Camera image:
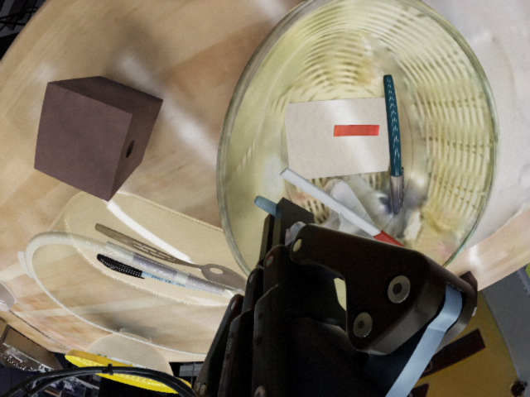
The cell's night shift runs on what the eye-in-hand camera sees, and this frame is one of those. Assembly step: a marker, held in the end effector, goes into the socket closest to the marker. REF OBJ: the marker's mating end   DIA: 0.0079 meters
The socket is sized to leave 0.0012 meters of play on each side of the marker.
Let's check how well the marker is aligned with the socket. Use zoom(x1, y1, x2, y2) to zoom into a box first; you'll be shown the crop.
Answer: zoom(100, 40, 340, 280)
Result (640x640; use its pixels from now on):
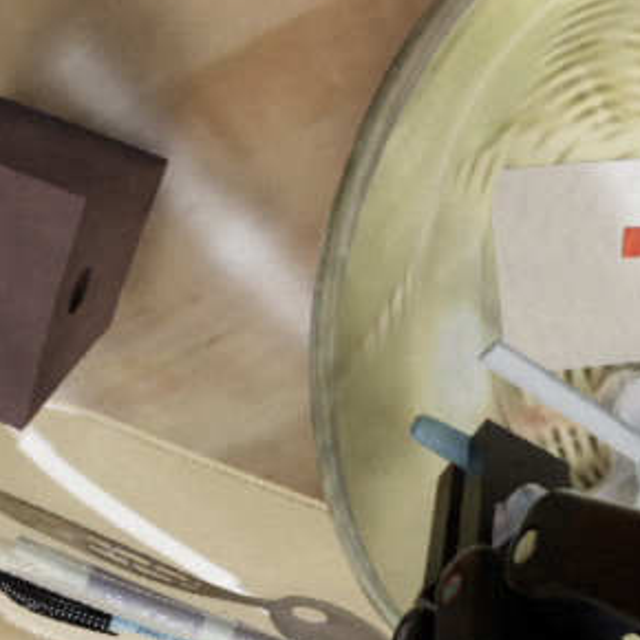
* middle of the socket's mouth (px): (80, 290)
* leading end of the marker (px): (413, 423)
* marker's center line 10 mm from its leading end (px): (455, 446)
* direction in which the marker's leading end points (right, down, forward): [-0.86, -0.47, -0.20]
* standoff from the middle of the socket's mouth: 72.8 mm
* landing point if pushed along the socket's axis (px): (77, 289)

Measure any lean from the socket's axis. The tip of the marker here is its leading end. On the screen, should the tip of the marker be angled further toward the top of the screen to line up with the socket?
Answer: No

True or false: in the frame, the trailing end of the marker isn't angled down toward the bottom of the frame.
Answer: False
